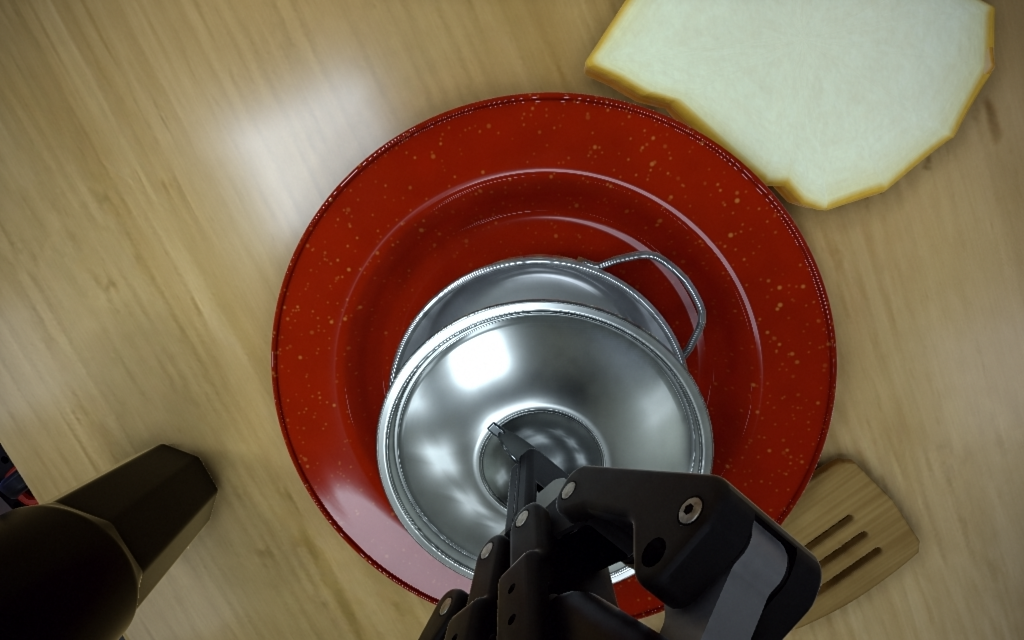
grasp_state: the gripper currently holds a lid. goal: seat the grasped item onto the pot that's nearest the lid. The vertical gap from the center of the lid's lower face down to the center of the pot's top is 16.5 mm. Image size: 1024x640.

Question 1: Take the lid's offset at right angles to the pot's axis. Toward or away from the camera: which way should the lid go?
Toward the camera
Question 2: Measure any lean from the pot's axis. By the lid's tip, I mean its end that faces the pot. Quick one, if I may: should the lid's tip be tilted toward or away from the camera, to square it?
Away
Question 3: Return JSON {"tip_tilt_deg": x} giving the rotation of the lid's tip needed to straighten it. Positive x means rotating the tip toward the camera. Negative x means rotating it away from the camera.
{"tip_tilt_deg": -5}
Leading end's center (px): (542, 452)
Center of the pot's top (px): (537, 409)
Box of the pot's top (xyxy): [387, 258, 692, 544]
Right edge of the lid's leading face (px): (695, 458)
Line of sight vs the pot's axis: 22 deg
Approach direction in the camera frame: [0.06, -0.23, 0.97]
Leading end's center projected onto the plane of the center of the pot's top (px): (542, 434)
